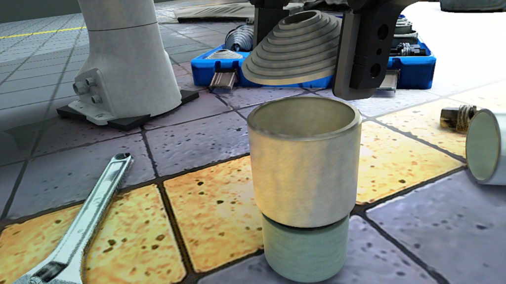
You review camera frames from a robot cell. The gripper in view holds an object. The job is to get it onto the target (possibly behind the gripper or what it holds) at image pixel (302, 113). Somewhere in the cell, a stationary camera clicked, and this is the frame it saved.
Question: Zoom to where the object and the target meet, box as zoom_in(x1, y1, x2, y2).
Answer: zoom_in(160, 0, 420, 260)
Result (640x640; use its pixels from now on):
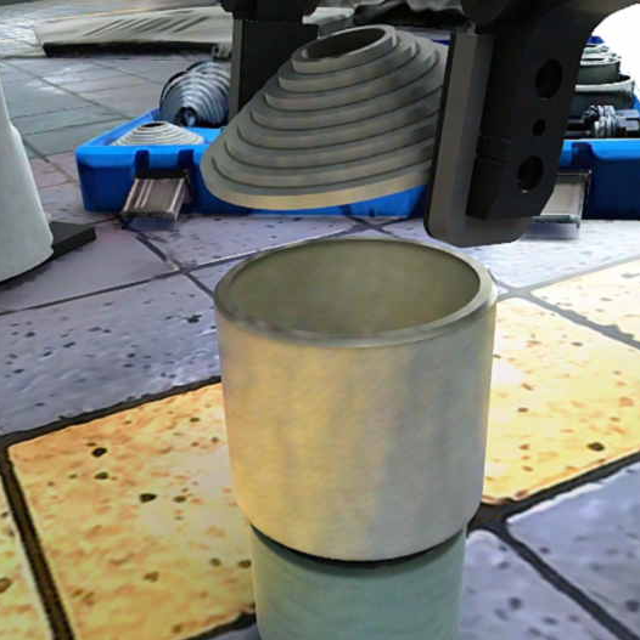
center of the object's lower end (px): [360, 135]
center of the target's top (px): [351, 279]
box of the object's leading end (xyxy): [205, 74, 534, 211]
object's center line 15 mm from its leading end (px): [347, 70]
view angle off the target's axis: 68°
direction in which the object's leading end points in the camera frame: [0.27, 0.81, 0.53]
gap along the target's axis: 34.9 mm
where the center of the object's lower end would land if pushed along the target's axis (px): [361, 275]

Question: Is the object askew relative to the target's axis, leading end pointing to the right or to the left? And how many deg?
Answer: right, 10°

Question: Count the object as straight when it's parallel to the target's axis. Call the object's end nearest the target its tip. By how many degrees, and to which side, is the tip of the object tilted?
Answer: 10° to the right

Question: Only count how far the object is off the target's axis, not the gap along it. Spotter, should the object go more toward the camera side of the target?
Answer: Yes

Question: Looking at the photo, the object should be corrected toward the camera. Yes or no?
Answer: Yes

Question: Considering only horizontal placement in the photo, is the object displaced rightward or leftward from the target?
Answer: It's displaced rightward.

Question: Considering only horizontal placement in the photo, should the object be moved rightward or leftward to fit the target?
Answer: It should be moved leftward.

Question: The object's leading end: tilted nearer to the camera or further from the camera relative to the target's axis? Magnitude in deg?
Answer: further, 8°

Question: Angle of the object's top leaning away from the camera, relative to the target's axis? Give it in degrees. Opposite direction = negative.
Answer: -8
